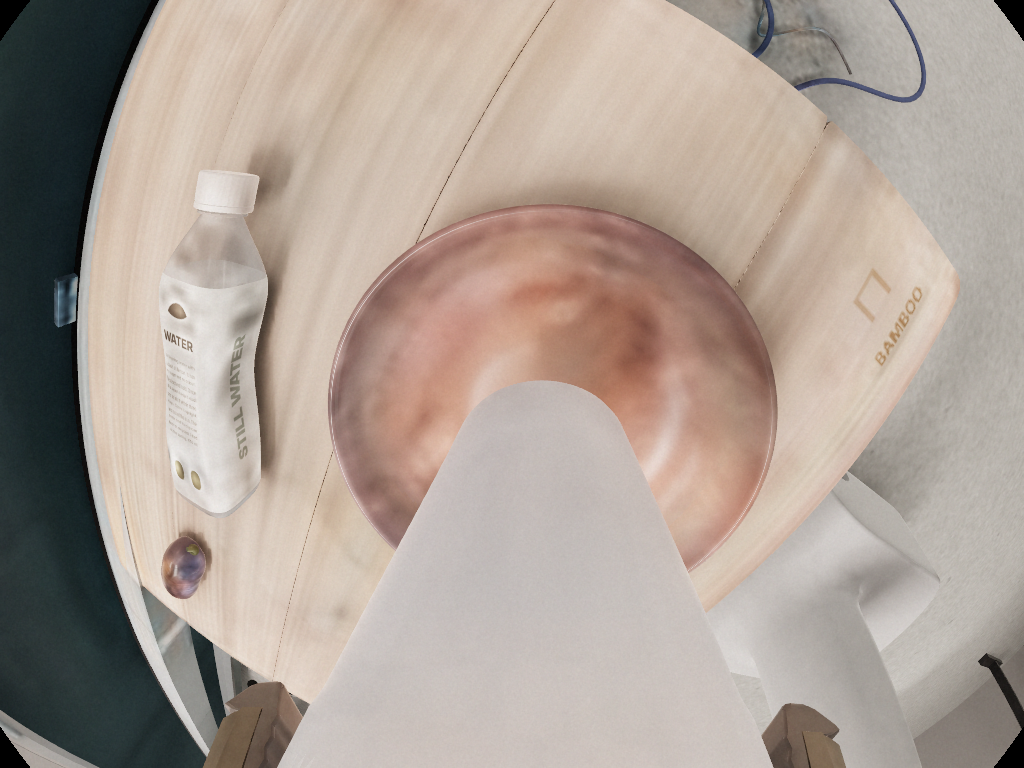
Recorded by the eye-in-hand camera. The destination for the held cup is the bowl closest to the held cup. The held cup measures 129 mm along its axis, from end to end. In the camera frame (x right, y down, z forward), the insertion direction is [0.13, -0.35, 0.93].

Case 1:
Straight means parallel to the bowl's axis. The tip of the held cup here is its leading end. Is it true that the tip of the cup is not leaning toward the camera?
No

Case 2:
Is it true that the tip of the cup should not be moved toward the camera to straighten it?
Yes

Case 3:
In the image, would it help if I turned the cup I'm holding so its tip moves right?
Yes

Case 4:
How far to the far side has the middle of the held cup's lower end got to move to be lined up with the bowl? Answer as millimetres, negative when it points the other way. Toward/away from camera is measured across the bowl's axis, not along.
16.9

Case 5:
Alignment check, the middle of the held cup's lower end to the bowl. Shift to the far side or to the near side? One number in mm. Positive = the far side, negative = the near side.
16.9

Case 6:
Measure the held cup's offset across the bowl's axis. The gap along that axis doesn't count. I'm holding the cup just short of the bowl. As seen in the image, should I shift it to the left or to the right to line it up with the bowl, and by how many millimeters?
To the right, 2.5 mm

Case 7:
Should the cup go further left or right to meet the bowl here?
right
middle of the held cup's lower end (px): (542, 449)
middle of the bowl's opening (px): (546, 460)
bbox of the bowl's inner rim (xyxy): [333, 214, 771, 610]
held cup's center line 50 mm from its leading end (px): (539, 563)
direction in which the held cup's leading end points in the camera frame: [0.06, -0.54, 0.84]
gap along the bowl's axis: 20.0 mm
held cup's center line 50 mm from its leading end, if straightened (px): (528, 539)
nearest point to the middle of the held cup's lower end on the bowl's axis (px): (543, 487)
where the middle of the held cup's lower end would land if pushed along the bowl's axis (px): (545, 425)
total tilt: 12.1 degrees
